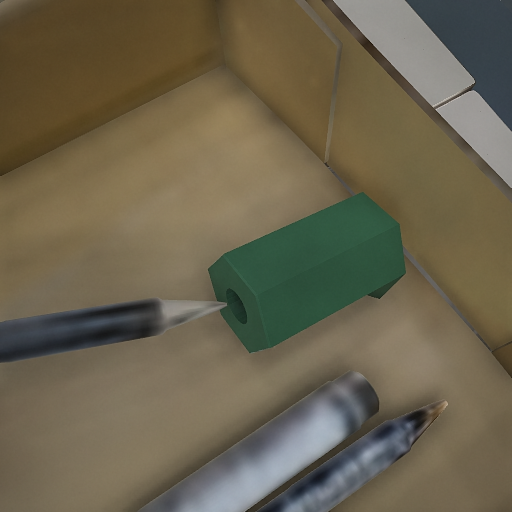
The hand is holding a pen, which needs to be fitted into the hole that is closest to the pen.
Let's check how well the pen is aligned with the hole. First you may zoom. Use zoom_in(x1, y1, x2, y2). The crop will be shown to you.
zoom_in(120, 240, 310, 430)
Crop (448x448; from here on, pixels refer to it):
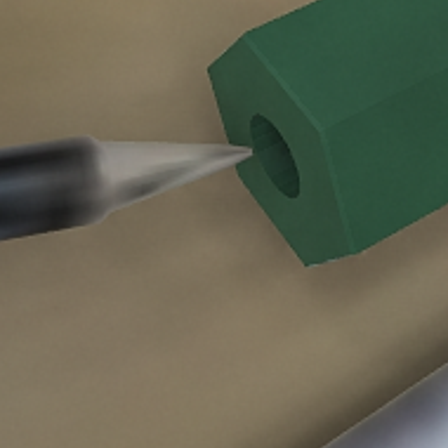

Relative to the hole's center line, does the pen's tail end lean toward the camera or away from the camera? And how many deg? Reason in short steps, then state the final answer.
If it were straight, the pen would be seen about 71° from end-on
It's seen about 72° from end-on
Its tail end leans 72 - 71 = 1° away from the camera, so its leading end points toward the camera
Answer: away, 1°

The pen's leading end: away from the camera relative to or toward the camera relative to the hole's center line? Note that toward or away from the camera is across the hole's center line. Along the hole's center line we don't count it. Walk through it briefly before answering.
Leading end at (251, 151), hole at (274, 156)
Gap along the axis ≈ 0.9 mm
Pushed straight in, it lands at (257, 148)
Its miss has a component of 12.1 px away from the camera
Scale that way ≈ 2.66 px/mm
Offset = 12.1 / 2.66 = 4.5 mm
Answer: away
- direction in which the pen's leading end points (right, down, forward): [0.92, -0.13, 0.37]
